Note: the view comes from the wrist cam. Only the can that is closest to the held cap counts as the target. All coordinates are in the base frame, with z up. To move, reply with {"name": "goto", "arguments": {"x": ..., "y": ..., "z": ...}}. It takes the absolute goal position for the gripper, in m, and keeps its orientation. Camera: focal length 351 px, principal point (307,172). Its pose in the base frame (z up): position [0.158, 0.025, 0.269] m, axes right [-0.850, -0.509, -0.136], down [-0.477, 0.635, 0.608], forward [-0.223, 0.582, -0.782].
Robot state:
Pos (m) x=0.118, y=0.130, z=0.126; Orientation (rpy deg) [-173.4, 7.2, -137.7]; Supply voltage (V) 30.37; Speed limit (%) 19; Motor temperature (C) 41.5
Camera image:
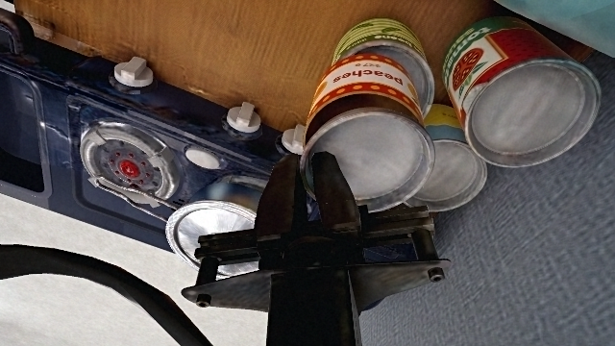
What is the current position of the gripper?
x=0.118, y=0.130, z=0.126
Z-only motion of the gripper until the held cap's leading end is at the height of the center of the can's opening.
{"name": "goto", "arguments": {"x": 0.118, "y": 0.130, "z": 0.117}}
